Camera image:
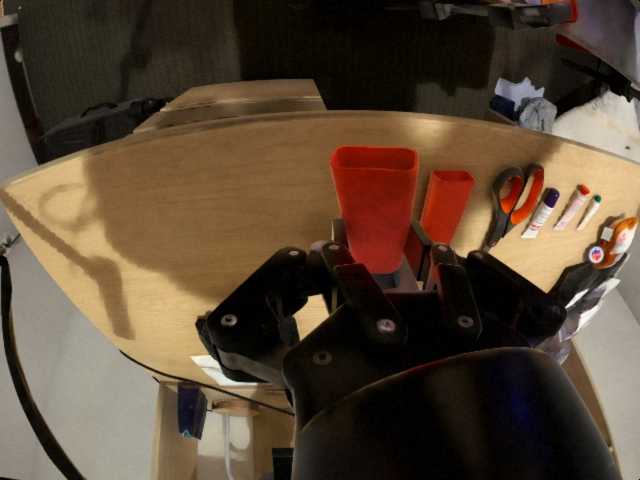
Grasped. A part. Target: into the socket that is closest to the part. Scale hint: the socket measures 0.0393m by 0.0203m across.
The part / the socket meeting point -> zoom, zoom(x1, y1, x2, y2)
zoom(260, 120, 470, 330)
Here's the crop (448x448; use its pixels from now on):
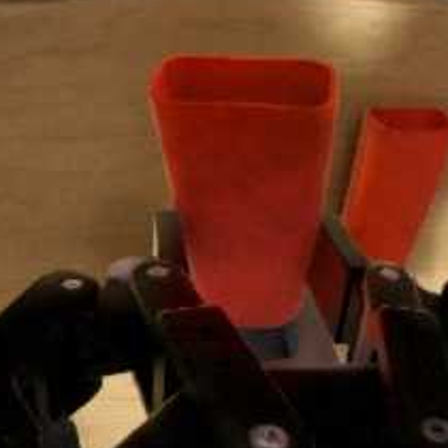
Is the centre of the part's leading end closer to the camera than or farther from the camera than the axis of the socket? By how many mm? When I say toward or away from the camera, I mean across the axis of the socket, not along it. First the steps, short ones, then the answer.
Leading end at (251, 311), socket at (245, 339)
Gap along the axis ≈ 2.7 mm
Pushed straight in, it lands at (250, 314)
Its miss has a component of 25.3 px farther from the camera
Scale that way ≈ 2.42 px/mm
Offset = 25.3 / 2.42 = 10.5 mm
=> 10.5 mm farther
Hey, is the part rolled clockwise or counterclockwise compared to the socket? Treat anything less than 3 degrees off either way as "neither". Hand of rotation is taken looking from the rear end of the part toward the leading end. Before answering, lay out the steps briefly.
Across its leading end, its midline runs from (224, 308) to (277, 313)
Matched to the socket, that would run from (225, 316) to (277, 305)
So it's rolled about 20° clockwise
=> clockwise
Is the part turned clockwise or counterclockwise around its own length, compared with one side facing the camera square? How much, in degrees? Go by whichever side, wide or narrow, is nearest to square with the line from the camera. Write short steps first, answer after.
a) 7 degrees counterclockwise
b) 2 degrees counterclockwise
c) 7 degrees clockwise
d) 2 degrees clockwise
Across its leading end, its midline runs from (224, 308) to (277, 313)
Square to the camera, that would run from (224, 311) to (277, 310)
So it's rolled about 7° clockwise
=> c
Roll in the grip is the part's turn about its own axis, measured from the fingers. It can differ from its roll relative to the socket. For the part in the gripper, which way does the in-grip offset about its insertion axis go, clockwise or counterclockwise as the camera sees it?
clockwise
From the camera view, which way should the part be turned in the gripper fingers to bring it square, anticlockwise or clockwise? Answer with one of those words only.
anticlockwise
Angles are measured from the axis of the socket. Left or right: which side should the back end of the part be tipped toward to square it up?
Right
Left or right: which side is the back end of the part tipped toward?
Left
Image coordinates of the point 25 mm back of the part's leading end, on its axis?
(250, 274)
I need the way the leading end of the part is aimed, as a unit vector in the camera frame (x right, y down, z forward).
[0.18, 0.57, 0.80]
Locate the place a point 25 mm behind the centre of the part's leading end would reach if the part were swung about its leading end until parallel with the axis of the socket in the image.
(258, 273)
